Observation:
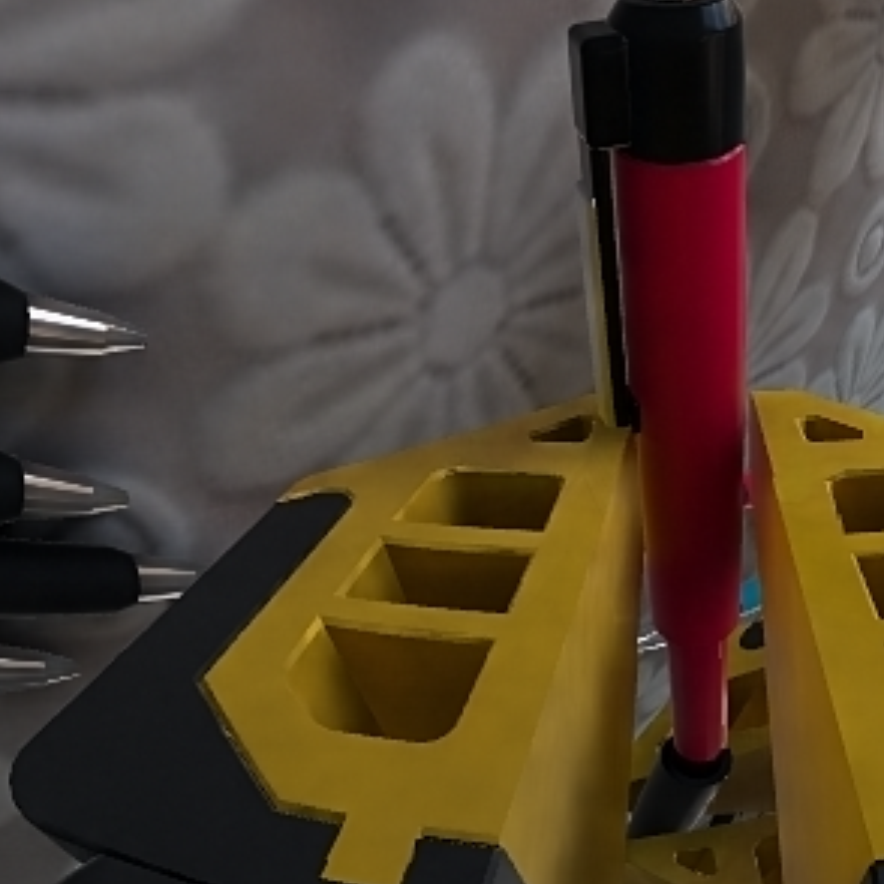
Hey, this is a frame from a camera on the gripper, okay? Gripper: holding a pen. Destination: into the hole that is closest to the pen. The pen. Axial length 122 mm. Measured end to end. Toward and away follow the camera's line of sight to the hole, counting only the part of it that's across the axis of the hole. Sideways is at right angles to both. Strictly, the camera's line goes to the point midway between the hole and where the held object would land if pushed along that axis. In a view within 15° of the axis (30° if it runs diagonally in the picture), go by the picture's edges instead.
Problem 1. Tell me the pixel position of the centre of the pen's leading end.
(700, 740)
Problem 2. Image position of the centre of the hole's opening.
(696, 757)
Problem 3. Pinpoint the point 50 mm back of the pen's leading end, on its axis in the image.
(692, 537)
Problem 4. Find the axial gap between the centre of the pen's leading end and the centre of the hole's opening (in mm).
1.9 mm
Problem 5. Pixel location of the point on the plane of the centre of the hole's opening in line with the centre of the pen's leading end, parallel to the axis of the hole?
(697, 745)
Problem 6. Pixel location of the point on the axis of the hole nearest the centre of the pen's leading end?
(699, 752)
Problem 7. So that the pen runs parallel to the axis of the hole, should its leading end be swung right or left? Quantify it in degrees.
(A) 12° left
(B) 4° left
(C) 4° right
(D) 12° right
A
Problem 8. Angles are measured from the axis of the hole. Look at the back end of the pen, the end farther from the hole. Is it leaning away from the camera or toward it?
Toward it
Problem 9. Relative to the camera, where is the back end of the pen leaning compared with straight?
Toward the camera
